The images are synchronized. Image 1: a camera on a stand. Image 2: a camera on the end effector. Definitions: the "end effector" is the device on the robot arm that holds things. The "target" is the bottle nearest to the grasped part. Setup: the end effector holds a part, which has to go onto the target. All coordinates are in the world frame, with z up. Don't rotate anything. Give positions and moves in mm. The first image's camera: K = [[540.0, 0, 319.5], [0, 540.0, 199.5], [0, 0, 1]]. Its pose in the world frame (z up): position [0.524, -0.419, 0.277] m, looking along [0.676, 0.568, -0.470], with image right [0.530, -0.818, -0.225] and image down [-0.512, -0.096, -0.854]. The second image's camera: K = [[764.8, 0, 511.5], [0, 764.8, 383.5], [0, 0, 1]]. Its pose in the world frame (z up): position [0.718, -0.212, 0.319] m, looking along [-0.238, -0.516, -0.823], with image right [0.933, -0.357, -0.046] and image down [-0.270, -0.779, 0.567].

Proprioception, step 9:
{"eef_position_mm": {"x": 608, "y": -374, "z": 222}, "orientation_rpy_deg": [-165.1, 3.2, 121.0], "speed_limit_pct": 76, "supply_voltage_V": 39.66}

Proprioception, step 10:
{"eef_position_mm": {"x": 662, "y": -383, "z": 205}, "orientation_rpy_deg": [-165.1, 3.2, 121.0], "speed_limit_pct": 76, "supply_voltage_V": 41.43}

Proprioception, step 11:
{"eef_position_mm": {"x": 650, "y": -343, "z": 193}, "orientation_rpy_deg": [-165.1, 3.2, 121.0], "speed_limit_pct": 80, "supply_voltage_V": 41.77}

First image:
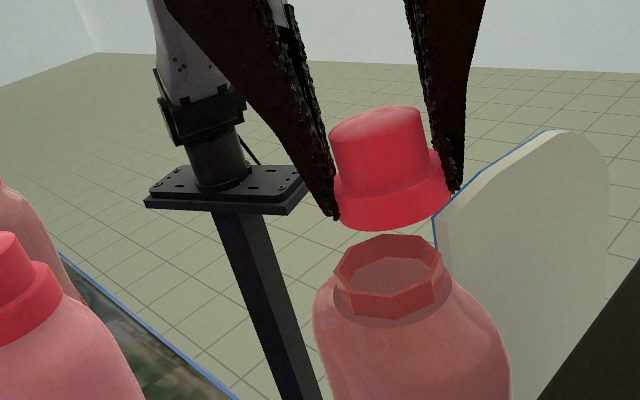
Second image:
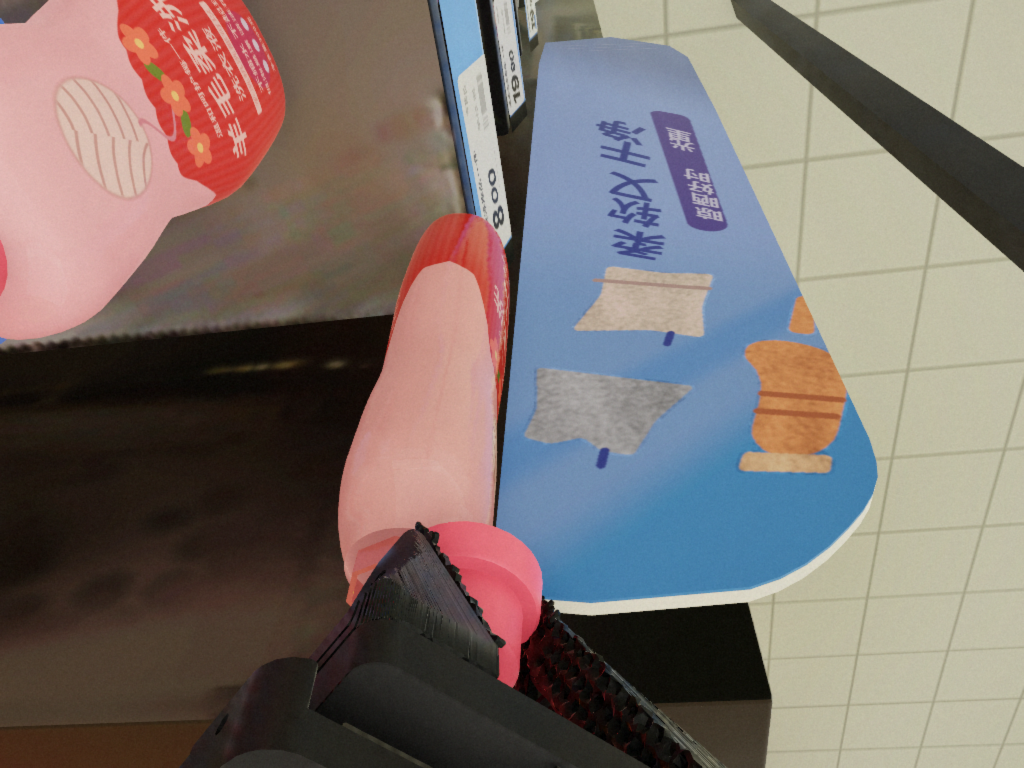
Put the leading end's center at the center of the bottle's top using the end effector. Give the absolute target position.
{"x": 627, "y": -351, "z": 187}
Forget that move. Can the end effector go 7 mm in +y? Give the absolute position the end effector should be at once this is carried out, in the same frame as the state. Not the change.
{"x": 650, "y": -336, "z": 193}
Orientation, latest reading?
[-165.1, 3.2, 121.0]
